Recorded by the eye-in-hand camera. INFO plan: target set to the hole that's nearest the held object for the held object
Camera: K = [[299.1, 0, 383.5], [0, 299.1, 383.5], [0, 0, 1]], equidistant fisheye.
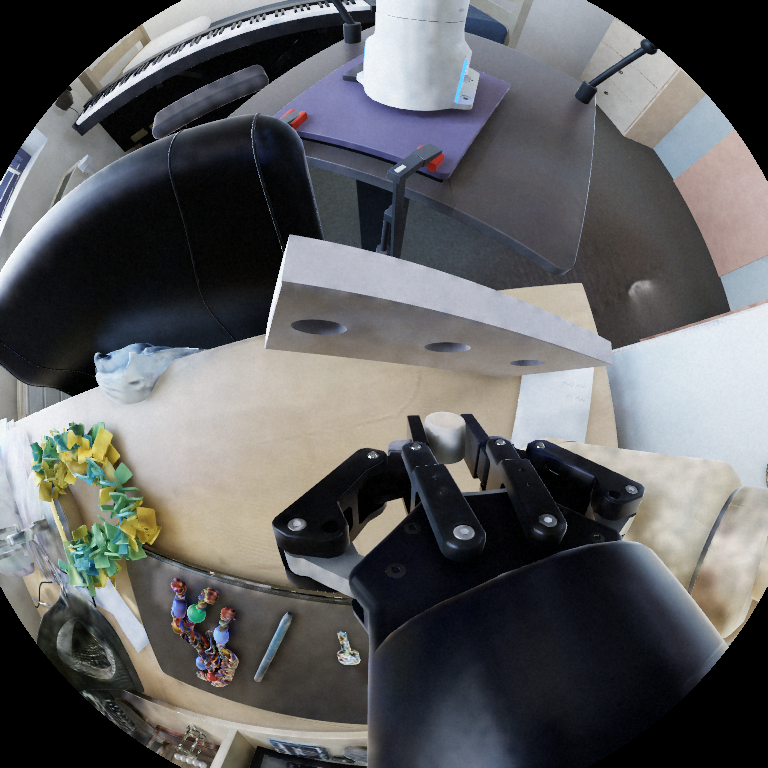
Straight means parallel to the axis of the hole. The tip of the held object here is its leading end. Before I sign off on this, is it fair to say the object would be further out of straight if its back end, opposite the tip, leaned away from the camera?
Yes

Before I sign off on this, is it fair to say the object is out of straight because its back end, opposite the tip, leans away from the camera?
Yes

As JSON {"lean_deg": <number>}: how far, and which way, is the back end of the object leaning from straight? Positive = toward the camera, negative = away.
{"lean_deg": -23}

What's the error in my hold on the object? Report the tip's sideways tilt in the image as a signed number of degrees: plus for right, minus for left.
3°

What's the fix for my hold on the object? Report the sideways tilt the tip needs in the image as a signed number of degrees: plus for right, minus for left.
-3°

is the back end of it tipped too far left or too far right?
left
